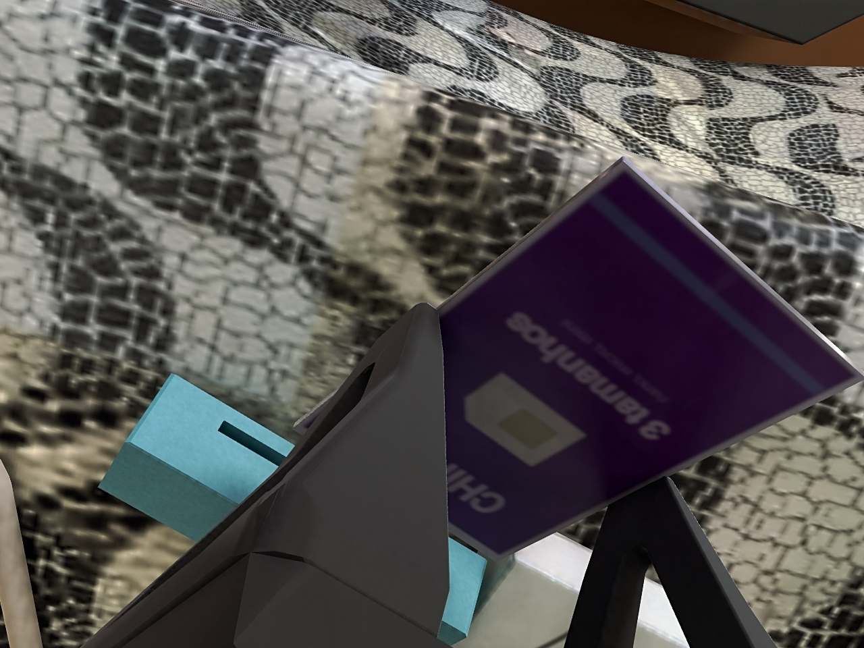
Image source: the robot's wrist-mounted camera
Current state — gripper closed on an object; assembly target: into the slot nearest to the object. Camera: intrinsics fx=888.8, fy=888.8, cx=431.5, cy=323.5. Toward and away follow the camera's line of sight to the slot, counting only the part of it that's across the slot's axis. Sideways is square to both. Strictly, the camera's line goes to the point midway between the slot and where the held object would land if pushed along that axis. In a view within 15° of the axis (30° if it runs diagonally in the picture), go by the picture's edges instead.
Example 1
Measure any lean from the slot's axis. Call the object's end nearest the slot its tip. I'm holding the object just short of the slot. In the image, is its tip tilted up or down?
Up

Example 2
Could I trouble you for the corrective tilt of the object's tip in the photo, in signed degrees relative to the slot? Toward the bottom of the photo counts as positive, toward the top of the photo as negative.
+5°

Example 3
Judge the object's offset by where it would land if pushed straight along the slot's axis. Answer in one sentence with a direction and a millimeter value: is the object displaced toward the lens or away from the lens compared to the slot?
It is displaced 2 mm away from the lens.

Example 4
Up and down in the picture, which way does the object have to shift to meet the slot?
Up

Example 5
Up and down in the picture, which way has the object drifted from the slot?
Down

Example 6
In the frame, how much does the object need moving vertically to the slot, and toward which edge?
11 mm, toward the top edge

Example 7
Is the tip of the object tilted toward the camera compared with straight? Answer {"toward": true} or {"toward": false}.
{"toward": true}

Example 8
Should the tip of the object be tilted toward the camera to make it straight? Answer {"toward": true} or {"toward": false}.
{"toward": false}

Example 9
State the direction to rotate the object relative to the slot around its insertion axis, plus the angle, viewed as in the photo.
clockwise, 3°

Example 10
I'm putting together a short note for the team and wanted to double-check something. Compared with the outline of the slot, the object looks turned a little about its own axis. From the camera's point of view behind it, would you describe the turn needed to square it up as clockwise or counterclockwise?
Clockwise
